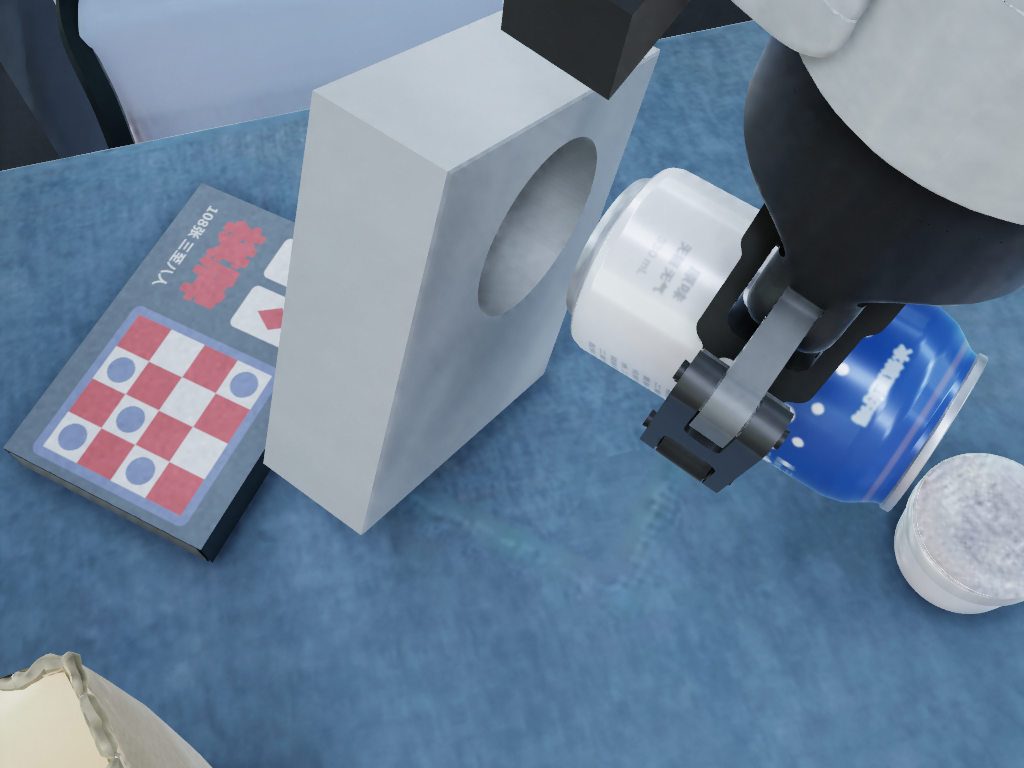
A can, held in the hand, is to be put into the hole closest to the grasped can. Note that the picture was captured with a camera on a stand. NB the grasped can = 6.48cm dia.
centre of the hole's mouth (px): (539, 229)
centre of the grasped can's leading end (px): (608, 246)
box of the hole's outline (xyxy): [478, 136, 596, 316]
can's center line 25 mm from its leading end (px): (674, 284)
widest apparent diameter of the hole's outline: 205 px
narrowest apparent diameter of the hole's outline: 66 px
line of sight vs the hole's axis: 71 deg
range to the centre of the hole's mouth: 36.9 cm
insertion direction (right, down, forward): [-0.80, -0.53, 0.27]
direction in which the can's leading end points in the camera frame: [-0.81, -0.52, 0.28]
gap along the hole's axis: 25.3 mm
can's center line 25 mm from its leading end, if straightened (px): (674, 285)
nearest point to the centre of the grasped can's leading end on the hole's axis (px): (601, 266)
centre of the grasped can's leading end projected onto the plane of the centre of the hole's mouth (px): (544, 208)

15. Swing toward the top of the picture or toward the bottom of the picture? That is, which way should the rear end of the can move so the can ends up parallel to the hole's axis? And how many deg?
1 deg down

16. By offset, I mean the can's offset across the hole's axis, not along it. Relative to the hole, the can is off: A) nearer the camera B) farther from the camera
A

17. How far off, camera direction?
5.9 mm too close to the camera.
